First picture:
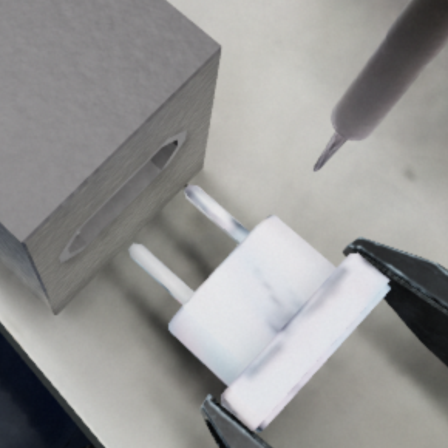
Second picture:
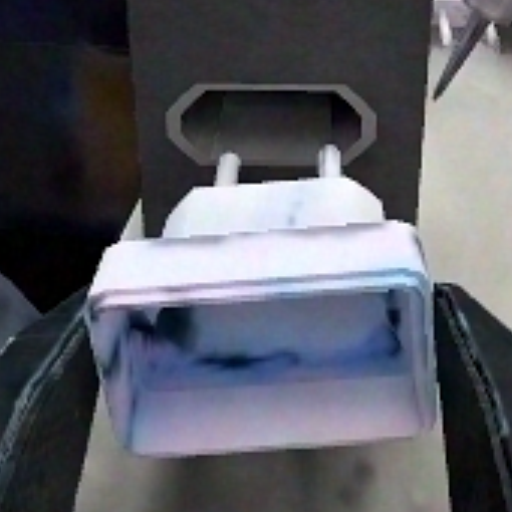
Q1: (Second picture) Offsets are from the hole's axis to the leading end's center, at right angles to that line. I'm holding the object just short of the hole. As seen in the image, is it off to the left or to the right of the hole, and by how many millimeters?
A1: To the right, 2.0 mm

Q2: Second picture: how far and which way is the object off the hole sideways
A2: 2.0 mm right

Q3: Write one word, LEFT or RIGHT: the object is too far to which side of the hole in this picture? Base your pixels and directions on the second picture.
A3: RIGHT

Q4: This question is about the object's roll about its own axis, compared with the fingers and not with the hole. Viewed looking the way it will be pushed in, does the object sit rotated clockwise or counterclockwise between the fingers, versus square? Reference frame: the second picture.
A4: counterclockwise
